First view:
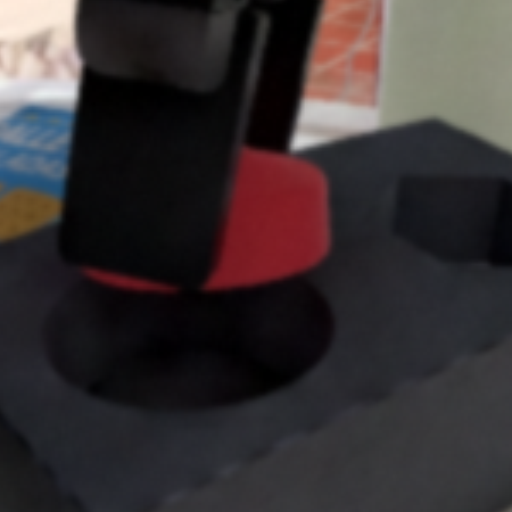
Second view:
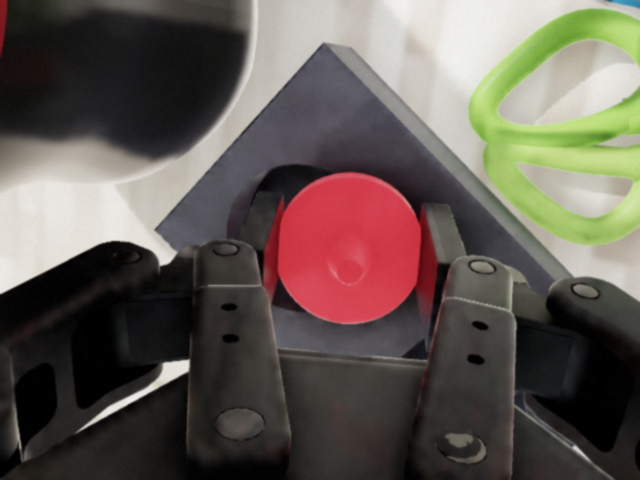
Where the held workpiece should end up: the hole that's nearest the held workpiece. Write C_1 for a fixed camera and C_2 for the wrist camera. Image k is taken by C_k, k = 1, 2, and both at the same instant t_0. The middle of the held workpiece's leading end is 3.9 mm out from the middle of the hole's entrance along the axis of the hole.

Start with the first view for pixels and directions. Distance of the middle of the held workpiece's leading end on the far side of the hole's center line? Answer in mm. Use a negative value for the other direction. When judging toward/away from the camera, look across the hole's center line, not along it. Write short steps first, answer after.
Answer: The first view: leading end at (203, 249), hole at (187, 320)
The second view: leading end at (348, 244), hole at (298, 240)
Let g be the gap along the axis, d the offset away from the first view's camera, and s the offset to the right in the first view
s ≈ 2.7 mm
In the first view it looks 11.3 mm out along the axis: 0.84 g + 0.54 d - 0.01 s = 11.3
In the second view it looks -9.0 mm out along the axis: 0.35 g - 0.78 d + 0.51 s = -9.0
Solving: g = 3.8 mm, d = 15.0 mm
Answer: 15.0

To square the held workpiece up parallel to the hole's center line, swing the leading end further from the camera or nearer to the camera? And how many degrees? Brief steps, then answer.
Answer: Leading end at (203, 249)
10 mm back along its center line: (201, 189)
If it were straight, that would be at (203, 192)
The difference has a component of 5.1 px further from the camera
At about 2.67 px/mm, that's 5.1 / 2.67 = 1.9 mm
Its tail end leans asin(1.9 / 10) = 11° that way, so its leading end points nearer to the camera
Answer: further, 11°

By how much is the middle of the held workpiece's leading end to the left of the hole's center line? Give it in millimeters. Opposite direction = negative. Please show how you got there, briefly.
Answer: Leading end at (203, 249), hole at (187, 320)
Gap along the axis ≈ 3.9 mm
Pushed straight in, it lands at (204, 270)
Its miss has a component of 17.7 px to the right
Scale that way ≈ 6.5 px/mm
Offset = 17.7 / 6.5 = 2.7 mm
Answer: -2.7
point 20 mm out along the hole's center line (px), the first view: (184, 199)
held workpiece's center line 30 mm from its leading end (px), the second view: (349, 269)
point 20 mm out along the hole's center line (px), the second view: (279, 259)
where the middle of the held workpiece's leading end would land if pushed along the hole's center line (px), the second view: (351, 241)

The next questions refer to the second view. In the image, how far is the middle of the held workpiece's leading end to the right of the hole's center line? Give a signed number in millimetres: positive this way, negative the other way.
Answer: 15.2

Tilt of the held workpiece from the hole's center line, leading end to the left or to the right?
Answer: left
